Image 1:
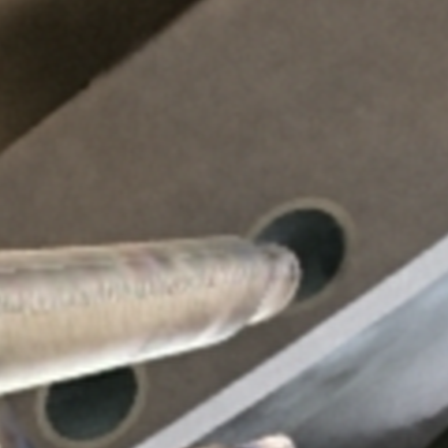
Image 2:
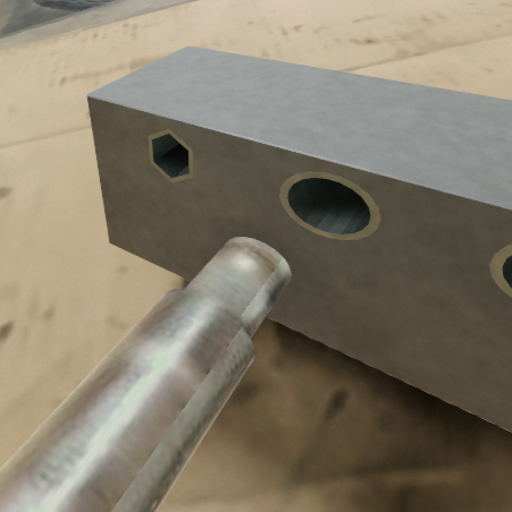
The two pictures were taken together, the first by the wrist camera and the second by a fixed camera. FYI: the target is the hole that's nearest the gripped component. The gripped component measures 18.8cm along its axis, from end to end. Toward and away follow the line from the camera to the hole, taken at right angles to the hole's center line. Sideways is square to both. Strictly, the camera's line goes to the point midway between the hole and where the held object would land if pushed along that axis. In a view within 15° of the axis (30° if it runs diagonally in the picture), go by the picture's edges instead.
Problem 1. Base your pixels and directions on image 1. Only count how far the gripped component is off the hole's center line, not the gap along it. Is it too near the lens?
Yes
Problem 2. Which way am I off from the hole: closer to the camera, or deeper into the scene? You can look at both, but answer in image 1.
Closer to the camera.
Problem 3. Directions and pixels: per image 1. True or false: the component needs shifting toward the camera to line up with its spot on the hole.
False
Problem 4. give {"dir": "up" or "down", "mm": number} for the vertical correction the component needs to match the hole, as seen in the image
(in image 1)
{"dir": "up", "mm": 2.7}
